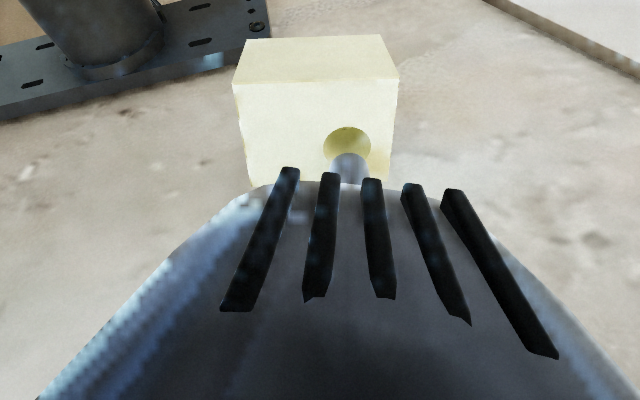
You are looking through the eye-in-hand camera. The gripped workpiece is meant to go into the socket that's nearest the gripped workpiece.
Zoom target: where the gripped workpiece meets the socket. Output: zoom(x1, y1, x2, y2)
zoom(230, 80, 460, 310)
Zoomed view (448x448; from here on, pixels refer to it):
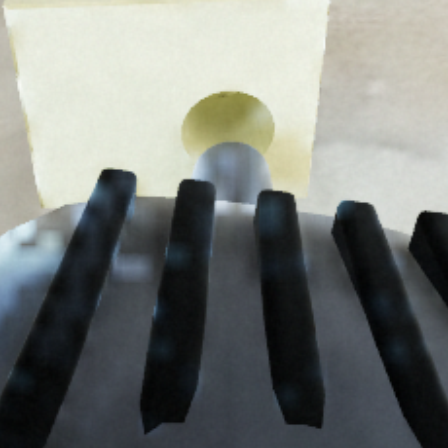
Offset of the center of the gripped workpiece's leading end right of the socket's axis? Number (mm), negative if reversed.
0
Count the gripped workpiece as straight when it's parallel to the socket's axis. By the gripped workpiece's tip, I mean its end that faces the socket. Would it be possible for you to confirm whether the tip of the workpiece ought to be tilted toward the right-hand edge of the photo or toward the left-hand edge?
It ought to be tilted toward the left-hand edge.
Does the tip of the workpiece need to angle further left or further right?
Further left
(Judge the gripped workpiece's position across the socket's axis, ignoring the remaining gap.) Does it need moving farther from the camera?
No.
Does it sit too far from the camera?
Yes.
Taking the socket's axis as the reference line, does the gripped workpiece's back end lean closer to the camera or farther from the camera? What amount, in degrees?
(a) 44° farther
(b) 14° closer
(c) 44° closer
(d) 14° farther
b
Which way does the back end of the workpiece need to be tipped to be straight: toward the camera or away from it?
The back end needs to be tipped away from the camera.
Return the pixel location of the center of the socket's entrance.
[227, 132]
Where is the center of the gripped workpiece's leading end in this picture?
[231, 175]
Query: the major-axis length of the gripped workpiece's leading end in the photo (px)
78 px
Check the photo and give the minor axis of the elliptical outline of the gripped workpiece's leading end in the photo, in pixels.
71 px
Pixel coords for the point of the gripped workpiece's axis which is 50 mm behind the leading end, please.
[224, 383]
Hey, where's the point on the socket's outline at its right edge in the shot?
[274, 124]
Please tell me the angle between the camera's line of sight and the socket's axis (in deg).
33°
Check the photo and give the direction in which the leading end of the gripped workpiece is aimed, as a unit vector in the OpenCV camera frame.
[0.08, -0.45, 0.89]
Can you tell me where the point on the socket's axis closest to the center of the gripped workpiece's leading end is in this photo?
[233, 167]
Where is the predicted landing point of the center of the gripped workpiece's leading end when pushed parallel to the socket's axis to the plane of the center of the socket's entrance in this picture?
[226, 140]
